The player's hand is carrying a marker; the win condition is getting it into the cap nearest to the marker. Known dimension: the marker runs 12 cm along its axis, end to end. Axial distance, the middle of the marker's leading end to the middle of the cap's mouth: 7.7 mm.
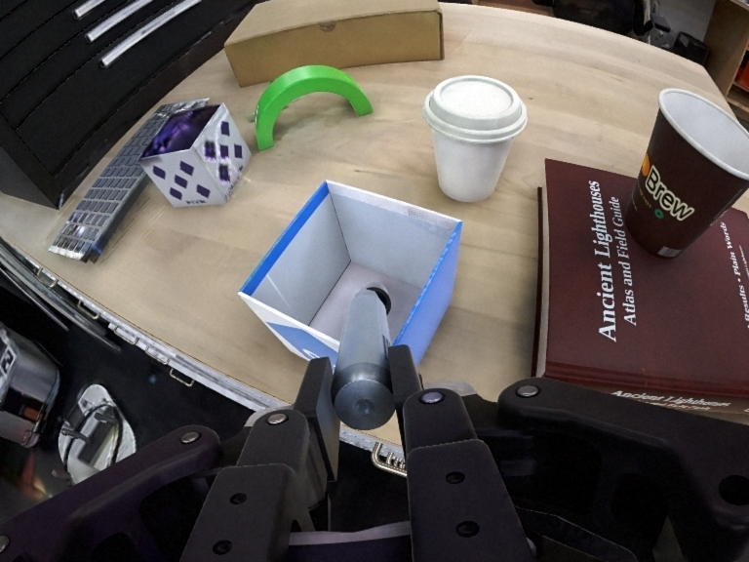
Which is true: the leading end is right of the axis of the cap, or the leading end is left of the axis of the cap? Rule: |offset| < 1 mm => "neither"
left
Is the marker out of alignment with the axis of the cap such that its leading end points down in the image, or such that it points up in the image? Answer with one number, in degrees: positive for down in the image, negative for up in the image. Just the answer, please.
-5
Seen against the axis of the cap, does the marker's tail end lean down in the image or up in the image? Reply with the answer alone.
down
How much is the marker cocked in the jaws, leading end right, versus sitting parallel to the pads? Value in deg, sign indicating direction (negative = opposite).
1
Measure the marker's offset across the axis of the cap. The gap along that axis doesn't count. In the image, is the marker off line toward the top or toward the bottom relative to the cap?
Toward the top
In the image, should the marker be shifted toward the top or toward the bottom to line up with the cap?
Toward the bottom
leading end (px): [366, 302]
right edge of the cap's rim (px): [387, 305]
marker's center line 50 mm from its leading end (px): [365, 330]
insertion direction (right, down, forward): [0.00, -0.12, 0.99]
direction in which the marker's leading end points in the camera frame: [-0.01, -0.20, 0.98]
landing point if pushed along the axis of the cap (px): [366, 299]
